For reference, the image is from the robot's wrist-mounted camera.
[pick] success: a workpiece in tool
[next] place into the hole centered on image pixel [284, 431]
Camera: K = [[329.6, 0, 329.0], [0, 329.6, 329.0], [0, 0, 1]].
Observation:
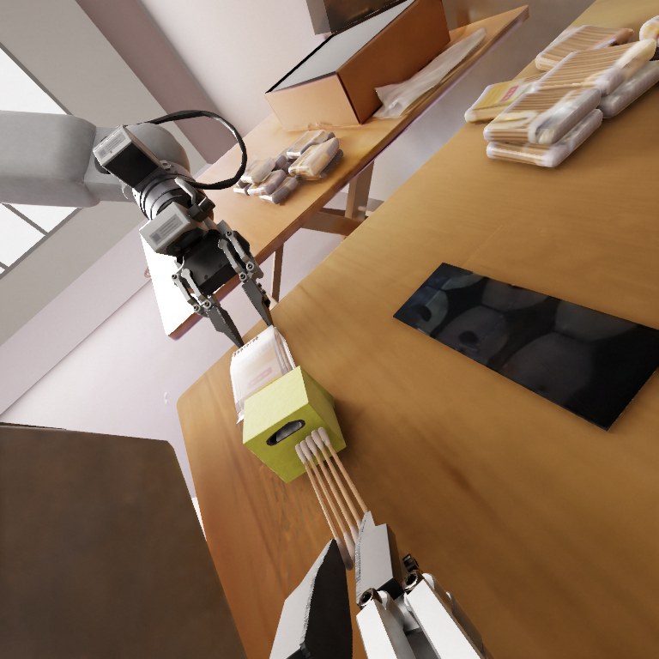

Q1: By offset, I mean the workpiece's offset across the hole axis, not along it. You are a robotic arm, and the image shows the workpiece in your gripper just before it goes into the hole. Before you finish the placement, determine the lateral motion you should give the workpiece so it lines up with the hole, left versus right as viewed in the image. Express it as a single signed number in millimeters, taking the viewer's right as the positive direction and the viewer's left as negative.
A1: -12.6 mm

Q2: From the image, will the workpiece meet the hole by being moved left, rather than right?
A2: Yes

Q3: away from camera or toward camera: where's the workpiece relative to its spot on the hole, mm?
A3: away from camera, 4.0 mm

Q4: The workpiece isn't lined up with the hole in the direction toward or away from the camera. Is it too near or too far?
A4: Too far

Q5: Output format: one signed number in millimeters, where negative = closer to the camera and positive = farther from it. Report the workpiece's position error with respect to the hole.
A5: 4.0

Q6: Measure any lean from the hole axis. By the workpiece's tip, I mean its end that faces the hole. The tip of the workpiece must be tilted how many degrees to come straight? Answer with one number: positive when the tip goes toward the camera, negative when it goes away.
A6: -6.0°

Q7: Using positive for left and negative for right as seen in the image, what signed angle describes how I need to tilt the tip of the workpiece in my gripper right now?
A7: -11.3°
